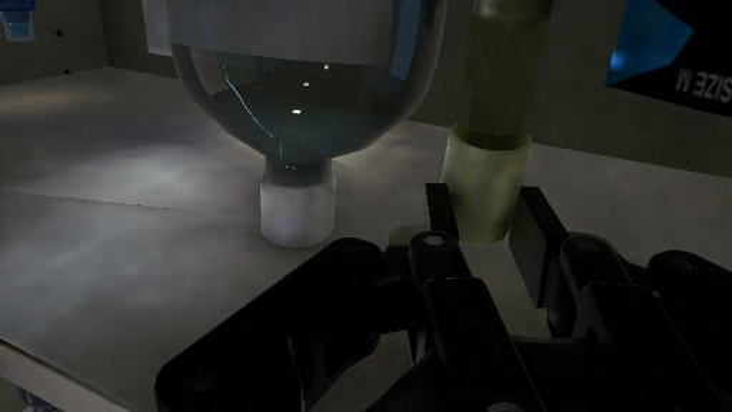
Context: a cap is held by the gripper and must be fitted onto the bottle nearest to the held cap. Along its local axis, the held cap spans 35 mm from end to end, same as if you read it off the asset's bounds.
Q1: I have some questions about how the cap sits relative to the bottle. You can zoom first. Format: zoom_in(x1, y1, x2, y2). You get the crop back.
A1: zoom_in(400, 90, 580, 270)
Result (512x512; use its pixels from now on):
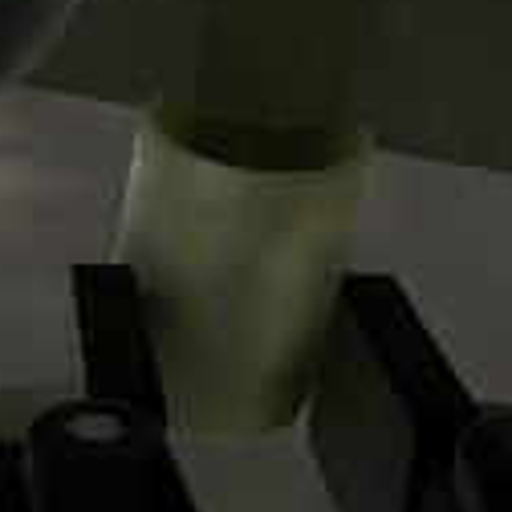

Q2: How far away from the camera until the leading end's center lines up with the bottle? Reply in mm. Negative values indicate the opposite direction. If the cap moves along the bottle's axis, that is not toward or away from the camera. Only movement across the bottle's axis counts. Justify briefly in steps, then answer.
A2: Leading end at [258, 122], bottle at [262, 99]
Gap along the axis ≈ 2.7 mm
Pushed straight on, it lands at [262, 98]
Its miss has a component of 0.8 px further from the camera
Scale that way ≈ 2.59 px/mm
Offset = 0.8 / 2.59 = 0.3 mm
Answer: -0.3

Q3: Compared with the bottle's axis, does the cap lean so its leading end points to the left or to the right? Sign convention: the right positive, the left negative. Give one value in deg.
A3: 2

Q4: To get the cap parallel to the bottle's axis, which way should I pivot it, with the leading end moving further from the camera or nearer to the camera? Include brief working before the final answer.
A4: Leading end at [258, 122]
30 mm back along its center line: [214, 353]
If it were straight, that would be at [218, 374]
The difference has a component of 17.2 px further from the camera
At about 3.71 px/mm, that's 17.2 / 3.71 = 4.6 mm
Its tail end leans asin(4.6 / 30) = 9° that way, so its leading end points nearer to the camera
Answer: further
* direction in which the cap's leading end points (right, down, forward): [0.04, -0.82, -0.57]
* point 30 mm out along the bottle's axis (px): [221, 354]
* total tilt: 9°
